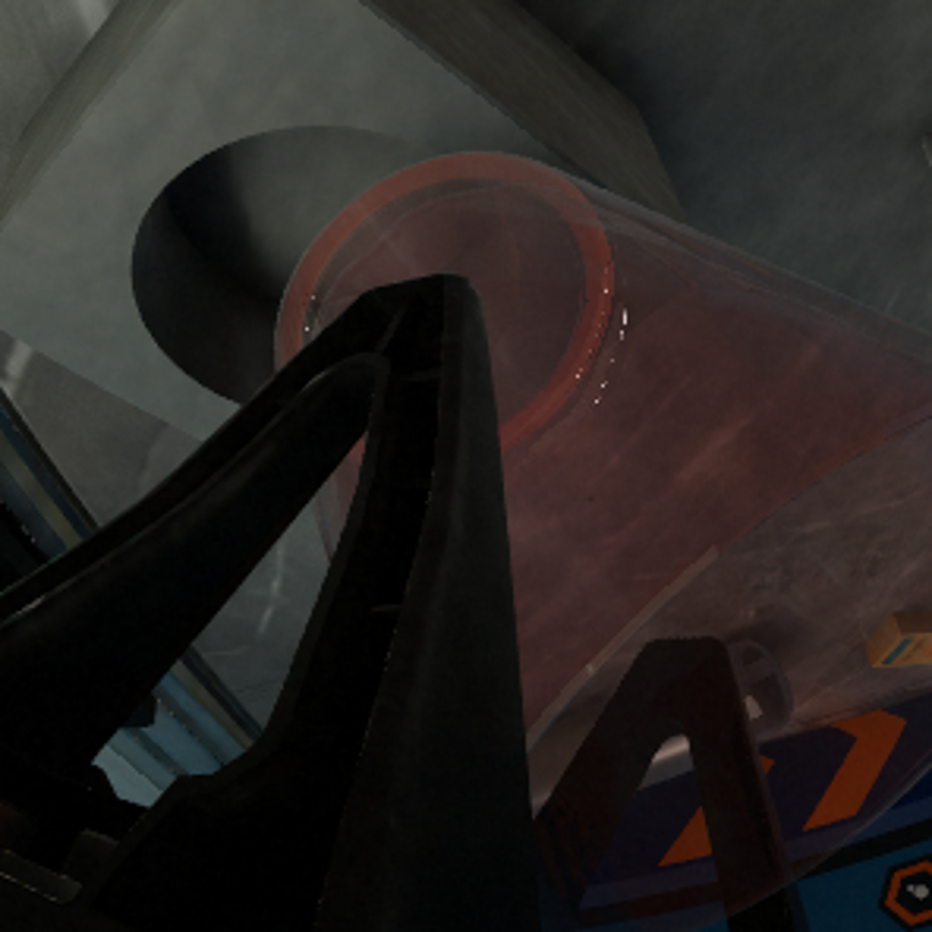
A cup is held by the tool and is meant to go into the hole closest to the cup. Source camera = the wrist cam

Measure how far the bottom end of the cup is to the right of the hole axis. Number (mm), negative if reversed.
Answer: 21.2
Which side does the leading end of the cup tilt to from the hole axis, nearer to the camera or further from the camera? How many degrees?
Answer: Further, 13.4°
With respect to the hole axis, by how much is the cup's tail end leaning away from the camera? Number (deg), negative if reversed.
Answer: -13.4
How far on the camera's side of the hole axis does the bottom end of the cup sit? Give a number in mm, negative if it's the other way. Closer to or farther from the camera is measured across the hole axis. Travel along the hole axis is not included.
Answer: 3.0
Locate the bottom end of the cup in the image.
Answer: (450, 322)
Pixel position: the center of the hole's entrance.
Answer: (325, 291)
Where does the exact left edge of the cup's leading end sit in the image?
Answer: (272, 361)
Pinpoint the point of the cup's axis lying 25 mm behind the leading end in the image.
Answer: (518, 399)
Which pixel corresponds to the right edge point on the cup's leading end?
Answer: (608, 284)
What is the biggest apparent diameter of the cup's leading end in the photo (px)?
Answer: 363 px
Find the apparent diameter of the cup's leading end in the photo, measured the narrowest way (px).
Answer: 292 px
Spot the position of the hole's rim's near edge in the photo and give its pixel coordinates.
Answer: (309, 126)
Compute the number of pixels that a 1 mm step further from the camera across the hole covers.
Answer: 4.2
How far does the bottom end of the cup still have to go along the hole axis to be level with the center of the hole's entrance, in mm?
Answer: 12.6 mm
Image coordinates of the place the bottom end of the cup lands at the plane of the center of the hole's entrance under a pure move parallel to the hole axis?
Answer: (444, 273)
